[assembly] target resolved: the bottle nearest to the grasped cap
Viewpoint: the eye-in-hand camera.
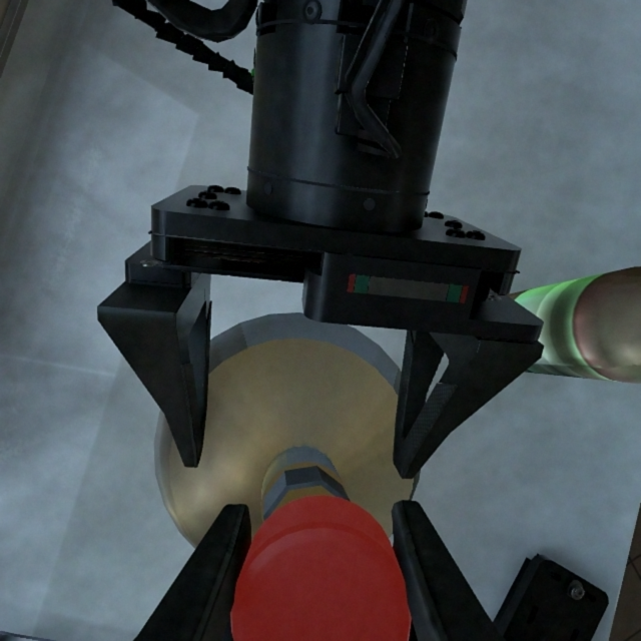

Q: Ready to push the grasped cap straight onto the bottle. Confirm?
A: Not yet. Swing the grasped cap's rear end 6.0 degrees to the right and 2.7 degrees further from the camera, pivoting on its leading end. Shift the grasped cap 3.0 mm further from the camera. Then slide it straight on.
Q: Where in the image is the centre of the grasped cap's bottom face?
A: (321, 568)
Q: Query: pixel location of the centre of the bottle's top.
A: (309, 527)
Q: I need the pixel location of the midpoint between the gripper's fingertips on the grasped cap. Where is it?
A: (321, 519)
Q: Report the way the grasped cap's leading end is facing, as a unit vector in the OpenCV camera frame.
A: [0.00, 0.08, 1.00]
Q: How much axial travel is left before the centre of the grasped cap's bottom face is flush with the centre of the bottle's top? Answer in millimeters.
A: 30.6 mm
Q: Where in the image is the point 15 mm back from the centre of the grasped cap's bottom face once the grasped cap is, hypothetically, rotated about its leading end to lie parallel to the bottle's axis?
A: (330, 607)
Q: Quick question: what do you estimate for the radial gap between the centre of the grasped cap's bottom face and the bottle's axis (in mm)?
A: 3.0 mm
